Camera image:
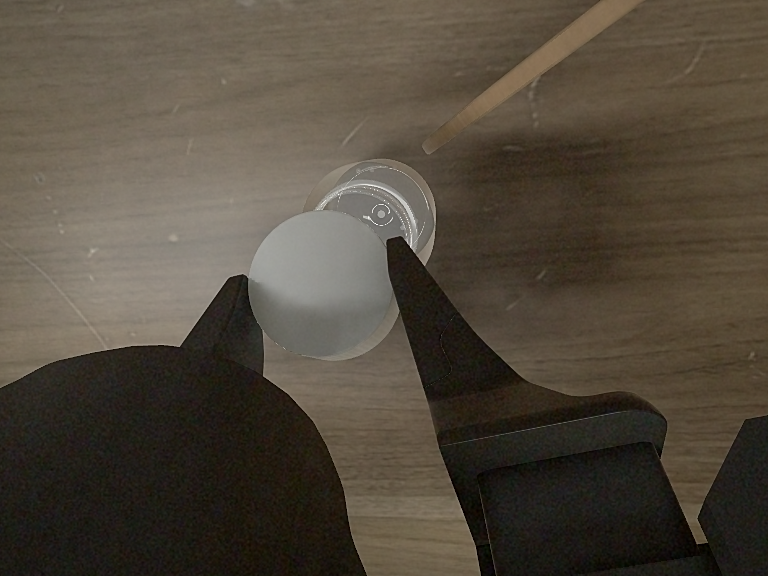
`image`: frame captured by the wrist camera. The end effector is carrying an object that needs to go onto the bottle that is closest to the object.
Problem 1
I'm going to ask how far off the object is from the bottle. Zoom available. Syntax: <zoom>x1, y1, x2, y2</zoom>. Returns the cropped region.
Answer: <zoom>200, 150, 490, 440</zoom>
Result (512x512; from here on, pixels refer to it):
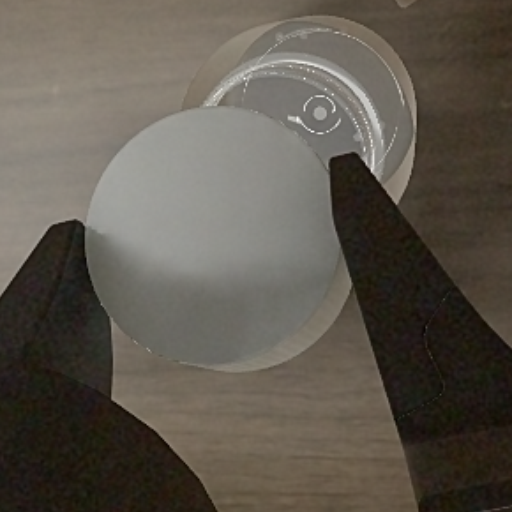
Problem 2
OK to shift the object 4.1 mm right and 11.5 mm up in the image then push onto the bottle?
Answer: Not yet. Tilt the object's rear end 2.9° right and 22.5° down in the image, pivoting on its leading end. Then make that move, and slide it straight on.
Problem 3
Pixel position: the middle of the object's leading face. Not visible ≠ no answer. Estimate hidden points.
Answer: (238, 252)
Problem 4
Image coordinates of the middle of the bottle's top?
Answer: (276, 164)
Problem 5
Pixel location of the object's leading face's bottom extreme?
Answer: (230, 371)
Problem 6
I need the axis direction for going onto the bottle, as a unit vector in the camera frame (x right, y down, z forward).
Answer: [0.09, -0.23, 0.97]
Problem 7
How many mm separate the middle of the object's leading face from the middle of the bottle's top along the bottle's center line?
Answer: Hard to tell from nearly end-on: probably 5 to 23 mm. A side view would help.
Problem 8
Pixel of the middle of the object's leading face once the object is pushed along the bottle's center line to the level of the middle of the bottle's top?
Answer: (252, 232)
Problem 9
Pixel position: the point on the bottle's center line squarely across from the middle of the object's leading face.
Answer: (264, 178)
